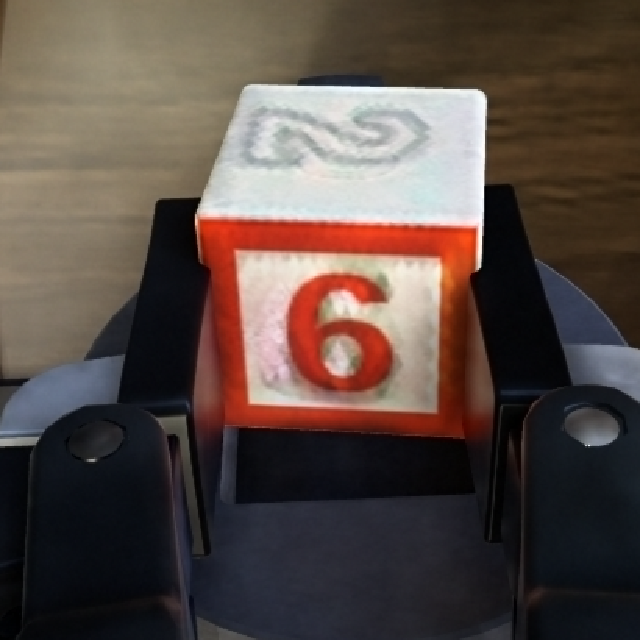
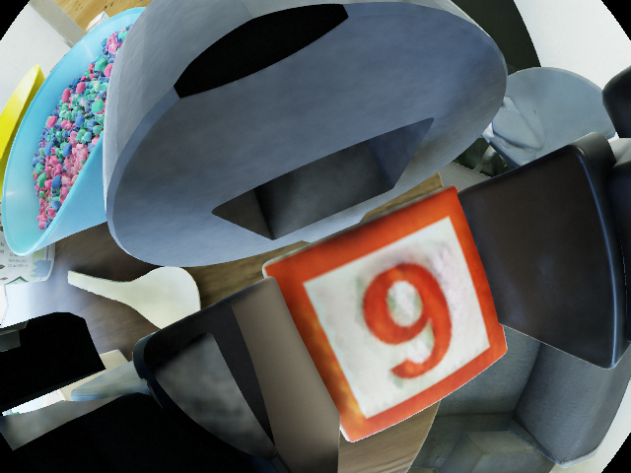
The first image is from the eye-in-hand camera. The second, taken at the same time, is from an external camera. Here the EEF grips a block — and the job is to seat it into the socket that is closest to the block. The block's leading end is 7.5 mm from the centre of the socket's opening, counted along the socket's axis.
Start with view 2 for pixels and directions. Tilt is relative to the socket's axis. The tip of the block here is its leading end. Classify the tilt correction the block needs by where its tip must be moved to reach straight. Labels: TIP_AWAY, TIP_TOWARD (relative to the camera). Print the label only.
TIP_AWAY

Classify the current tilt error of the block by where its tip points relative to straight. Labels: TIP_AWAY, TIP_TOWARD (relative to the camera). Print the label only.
TIP_TOWARD
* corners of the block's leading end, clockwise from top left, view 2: [256, 264], [457, 180], [388, 215], [278, 262]

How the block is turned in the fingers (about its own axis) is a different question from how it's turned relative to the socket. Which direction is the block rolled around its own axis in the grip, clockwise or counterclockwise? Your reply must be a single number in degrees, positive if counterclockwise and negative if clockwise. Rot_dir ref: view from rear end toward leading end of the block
-8
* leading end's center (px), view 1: [356, 352]
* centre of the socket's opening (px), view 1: [357, 392]
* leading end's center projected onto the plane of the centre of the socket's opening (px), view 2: [330, 194]
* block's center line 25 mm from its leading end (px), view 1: [353, 180]
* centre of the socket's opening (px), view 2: [330, 195]

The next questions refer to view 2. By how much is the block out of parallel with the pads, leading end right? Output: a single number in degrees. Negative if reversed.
0
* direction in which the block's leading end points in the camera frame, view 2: [-0.39, -0.92, 0.06]
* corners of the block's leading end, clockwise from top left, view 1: [258, 275], [478, 286], [473, 445], [215, 429]
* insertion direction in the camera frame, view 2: [-0.38, -0.91, 0.16]

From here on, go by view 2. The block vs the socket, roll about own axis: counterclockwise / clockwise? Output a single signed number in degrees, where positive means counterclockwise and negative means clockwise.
-8
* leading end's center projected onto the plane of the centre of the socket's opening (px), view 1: [356, 394]
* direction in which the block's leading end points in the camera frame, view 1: [0.03, 0.83, 0.56]
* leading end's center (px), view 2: [347, 231]

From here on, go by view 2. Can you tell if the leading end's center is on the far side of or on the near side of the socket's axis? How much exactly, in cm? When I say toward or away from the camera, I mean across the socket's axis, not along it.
near side, 0.04 cm
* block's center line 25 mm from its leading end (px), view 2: [395, 349]
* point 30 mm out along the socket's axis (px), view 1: [354, 208]
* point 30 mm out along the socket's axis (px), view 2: [393, 342]

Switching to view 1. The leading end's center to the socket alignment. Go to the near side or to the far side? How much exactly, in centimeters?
far side, 0.04 cm
